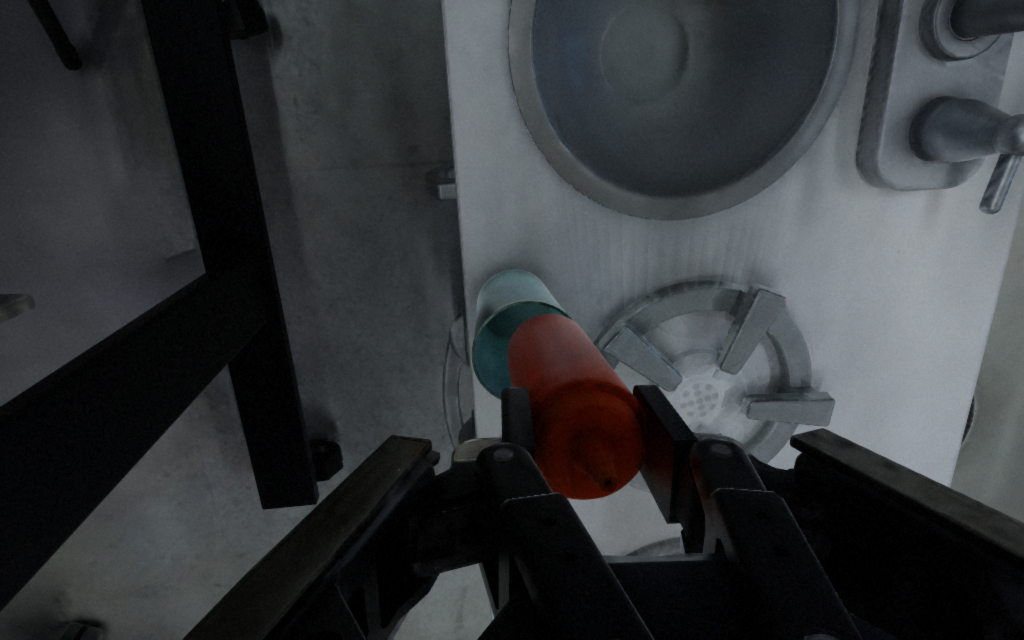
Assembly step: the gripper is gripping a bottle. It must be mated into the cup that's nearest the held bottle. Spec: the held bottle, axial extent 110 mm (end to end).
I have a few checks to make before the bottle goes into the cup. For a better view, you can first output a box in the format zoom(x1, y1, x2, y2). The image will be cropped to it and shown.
zoom(300, 100, 760, 560)
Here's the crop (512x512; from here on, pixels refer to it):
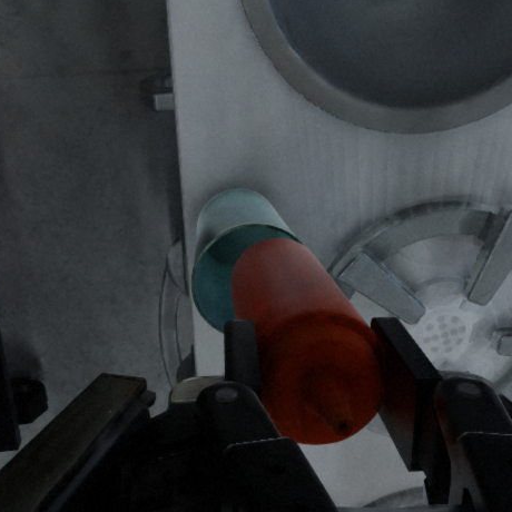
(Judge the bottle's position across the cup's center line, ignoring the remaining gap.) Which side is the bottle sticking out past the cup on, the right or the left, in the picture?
right
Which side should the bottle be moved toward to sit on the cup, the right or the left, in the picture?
left
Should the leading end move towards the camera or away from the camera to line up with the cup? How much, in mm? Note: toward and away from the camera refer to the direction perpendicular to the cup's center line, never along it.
away, 0.3 mm
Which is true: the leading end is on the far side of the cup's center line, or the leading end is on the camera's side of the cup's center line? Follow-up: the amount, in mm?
camera's side, 0.3 mm
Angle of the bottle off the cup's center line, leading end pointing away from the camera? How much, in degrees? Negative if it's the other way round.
7
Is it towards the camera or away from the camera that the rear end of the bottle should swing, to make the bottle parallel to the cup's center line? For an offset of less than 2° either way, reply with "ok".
away
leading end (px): (276, 282)
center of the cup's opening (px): (253, 283)
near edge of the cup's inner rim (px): (236, 230)
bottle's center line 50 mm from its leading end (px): (297, 330)
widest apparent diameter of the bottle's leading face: 92 px
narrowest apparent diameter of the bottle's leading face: 88 px
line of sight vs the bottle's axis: 18°
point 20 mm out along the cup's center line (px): (260, 306)
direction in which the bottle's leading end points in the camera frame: [-0.06, -0.23, 0.97]
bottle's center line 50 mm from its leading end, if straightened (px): (300, 348)
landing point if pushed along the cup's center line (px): (274, 276)
